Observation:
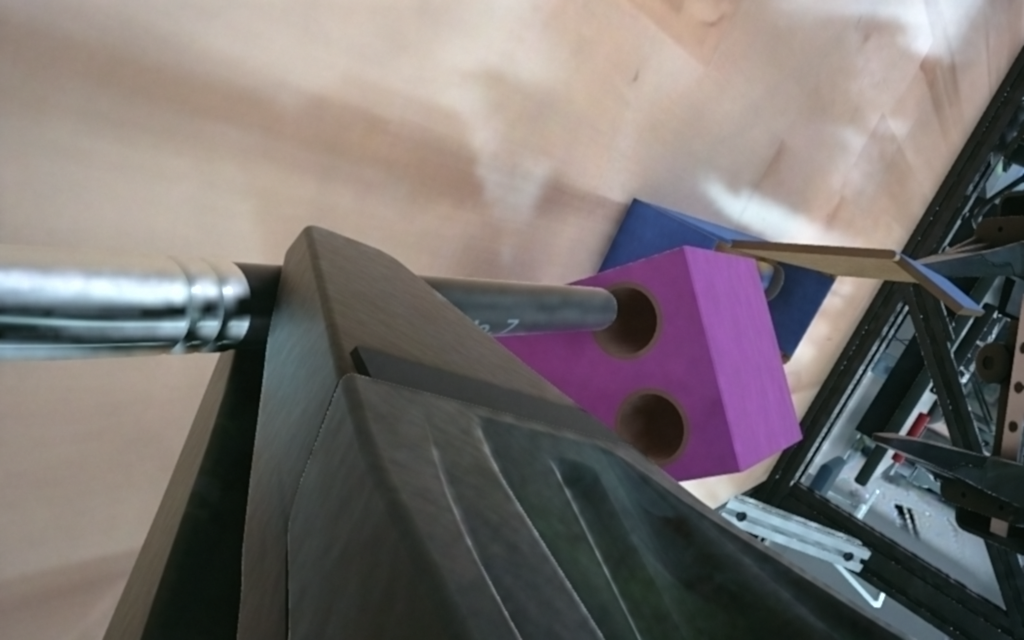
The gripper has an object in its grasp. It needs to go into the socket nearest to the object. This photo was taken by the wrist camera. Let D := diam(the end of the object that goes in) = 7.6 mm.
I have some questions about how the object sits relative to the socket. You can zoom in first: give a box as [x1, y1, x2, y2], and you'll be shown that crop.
[470, 210, 700, 440]
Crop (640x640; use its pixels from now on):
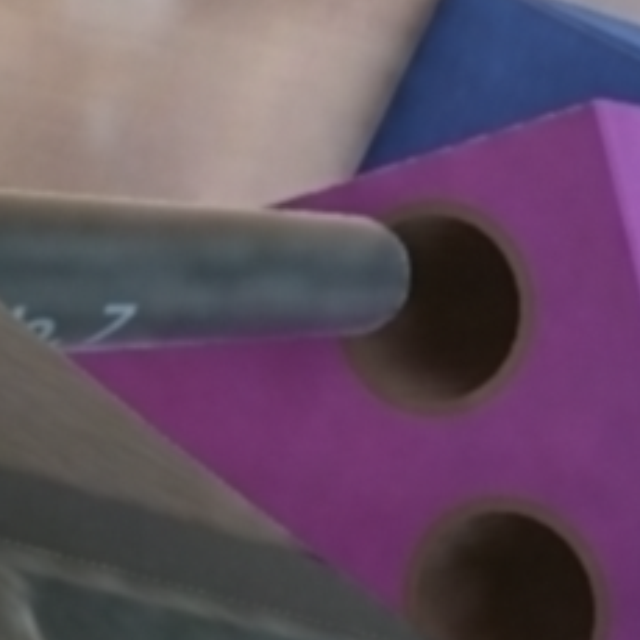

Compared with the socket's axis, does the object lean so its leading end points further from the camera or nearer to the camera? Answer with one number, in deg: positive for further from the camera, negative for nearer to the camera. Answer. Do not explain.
2

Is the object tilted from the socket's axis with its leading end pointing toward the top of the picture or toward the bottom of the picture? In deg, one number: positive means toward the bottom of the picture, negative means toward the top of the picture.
0

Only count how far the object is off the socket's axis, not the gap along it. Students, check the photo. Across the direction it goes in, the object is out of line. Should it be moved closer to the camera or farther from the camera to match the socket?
Farther
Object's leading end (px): [367, 275]
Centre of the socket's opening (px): [432, 308]
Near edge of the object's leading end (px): [418, 275]
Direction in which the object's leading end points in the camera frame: [0.51, -0.01, 0.86]
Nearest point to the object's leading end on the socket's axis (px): [317, 310]
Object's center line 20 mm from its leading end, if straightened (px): [206, 274]
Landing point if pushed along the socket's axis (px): [478, 276]
